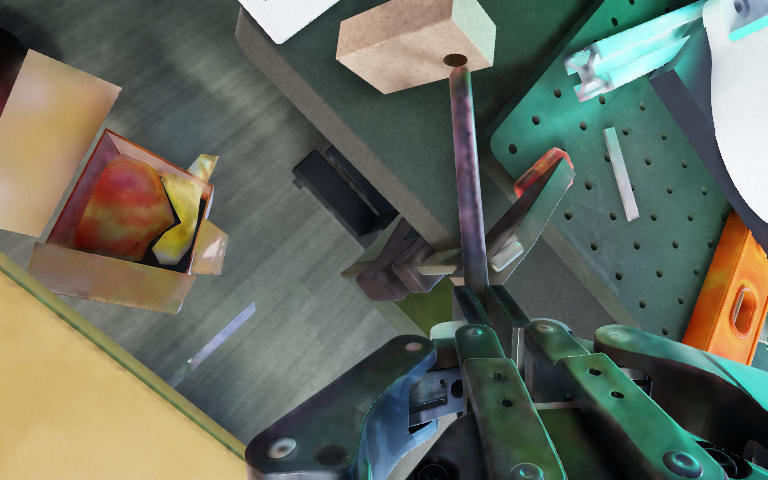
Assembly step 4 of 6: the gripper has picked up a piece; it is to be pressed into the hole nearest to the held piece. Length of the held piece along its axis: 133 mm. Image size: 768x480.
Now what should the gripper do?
Tilt the piece's tail end 9° to the left and 4° away from the viewer, pivoting on its leading end. Shift the piece 2.3 mm to the left and 4.4 mm toward the viewer. Then slide it straight in.
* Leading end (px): [459, 71]
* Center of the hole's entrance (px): [455, 60]
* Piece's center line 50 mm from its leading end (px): [467, 177]
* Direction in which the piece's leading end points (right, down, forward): [-0.03, -0.97, 0.23]
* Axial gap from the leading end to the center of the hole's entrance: 2.3 mm
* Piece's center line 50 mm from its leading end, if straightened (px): [448, 180]
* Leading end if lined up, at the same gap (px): [454, 65]
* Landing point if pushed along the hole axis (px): [460, 66]
